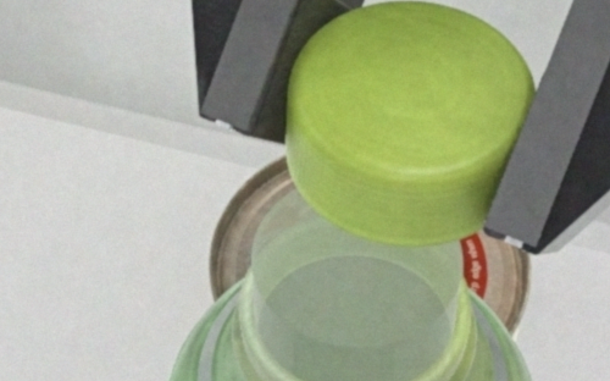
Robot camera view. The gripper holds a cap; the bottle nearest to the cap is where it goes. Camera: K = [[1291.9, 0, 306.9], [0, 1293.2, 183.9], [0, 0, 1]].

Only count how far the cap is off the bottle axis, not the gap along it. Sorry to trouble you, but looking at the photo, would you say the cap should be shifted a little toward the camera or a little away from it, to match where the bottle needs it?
toward
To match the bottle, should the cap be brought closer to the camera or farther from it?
Closer
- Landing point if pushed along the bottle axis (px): (404, 172)
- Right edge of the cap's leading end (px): (527, 158)
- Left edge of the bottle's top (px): (250, 248)
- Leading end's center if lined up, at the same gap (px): (357, 233)
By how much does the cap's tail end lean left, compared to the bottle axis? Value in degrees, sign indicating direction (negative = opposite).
-1
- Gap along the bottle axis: 5 mm
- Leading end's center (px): (406, 149)
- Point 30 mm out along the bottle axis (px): (363, 87)
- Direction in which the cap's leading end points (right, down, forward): [-0.01, 0.62, 0.79]
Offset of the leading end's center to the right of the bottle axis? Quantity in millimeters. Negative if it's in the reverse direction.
+5
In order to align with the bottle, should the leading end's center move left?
Yes
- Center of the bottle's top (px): (356, 256)
